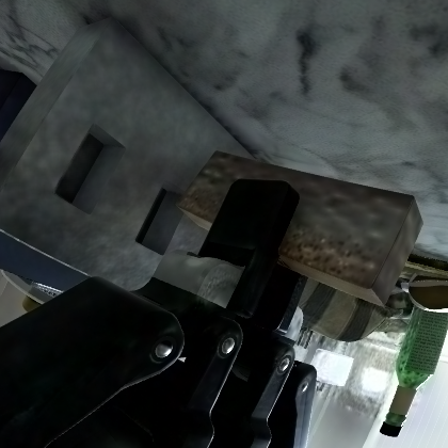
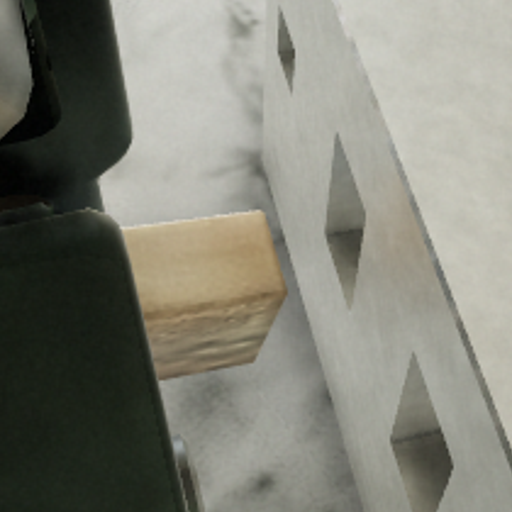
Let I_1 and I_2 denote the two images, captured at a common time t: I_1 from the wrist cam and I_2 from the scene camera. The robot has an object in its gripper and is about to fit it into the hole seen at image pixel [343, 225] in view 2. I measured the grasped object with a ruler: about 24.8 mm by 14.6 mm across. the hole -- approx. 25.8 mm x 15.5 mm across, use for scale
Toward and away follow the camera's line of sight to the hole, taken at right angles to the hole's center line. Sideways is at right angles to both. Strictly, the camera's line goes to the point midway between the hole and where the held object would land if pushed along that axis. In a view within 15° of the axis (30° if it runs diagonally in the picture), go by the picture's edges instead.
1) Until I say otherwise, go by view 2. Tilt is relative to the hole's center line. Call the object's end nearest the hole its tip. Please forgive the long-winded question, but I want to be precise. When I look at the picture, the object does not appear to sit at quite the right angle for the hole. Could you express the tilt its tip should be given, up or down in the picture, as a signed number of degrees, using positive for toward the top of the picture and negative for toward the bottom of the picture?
+1.8°
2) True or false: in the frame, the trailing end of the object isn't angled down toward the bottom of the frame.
True
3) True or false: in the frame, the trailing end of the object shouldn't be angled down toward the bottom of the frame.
False
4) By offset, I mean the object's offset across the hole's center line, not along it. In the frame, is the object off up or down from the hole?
down
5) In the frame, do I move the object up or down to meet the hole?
up
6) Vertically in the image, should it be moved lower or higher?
Higher
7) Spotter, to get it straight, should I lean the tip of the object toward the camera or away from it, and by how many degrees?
Toward the camera, 9.0°
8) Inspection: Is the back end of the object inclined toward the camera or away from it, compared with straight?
The back end is inclined 9.0° toward the camera.
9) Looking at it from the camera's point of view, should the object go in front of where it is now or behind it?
front
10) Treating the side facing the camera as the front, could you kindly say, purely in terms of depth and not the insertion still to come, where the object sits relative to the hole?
Behind it
